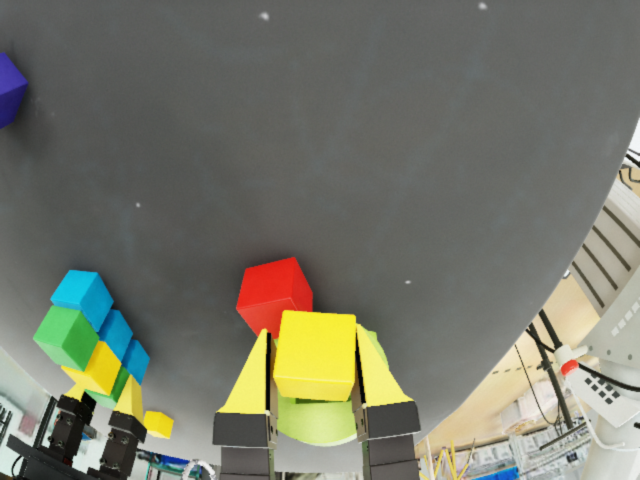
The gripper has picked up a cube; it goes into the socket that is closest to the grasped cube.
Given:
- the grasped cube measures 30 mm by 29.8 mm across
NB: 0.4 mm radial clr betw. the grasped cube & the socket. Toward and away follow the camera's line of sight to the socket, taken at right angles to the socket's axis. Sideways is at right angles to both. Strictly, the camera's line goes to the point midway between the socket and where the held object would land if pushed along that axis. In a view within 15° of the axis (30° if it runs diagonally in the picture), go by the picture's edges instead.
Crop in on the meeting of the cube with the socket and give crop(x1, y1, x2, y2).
crop(220, 320, 360, 460)
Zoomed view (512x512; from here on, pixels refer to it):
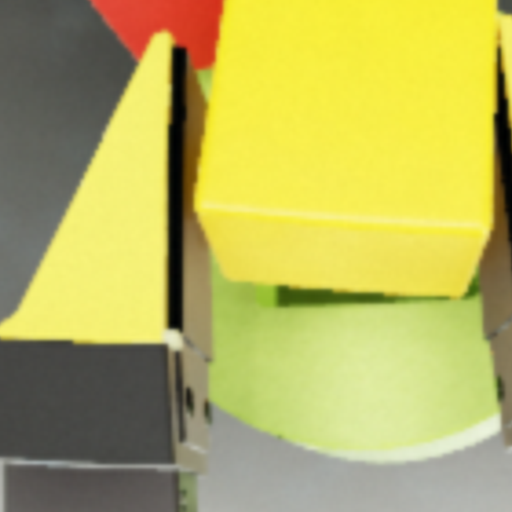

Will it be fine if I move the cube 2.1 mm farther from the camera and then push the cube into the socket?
No. Tilt the cube's tail end 6.6 degrees left, pivoting on its leading end. Twist it 5.5 degrees counterclockwise, as seen from its tail end. Then make that move, and push it straight in.

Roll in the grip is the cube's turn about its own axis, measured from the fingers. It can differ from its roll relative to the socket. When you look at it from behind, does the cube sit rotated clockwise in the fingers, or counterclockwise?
clockwise

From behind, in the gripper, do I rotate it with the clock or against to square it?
against

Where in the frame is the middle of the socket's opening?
(364, 201)

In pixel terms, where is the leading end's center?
(352, 181)

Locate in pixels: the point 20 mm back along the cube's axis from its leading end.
(352, 125)

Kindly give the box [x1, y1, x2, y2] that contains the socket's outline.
[255, 96, 479, 307]

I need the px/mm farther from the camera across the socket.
6.6

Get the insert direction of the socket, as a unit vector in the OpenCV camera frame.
[0.10, 0.65, 0.76]

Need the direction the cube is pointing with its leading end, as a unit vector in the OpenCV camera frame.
[-0.01, 0.68, 0.74]

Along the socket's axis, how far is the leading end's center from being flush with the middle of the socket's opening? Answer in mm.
17.2 mm

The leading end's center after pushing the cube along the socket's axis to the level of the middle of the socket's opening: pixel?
(366, 215)

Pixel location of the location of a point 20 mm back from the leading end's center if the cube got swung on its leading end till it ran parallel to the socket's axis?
(333, 131)

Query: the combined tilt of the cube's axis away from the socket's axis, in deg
6.6
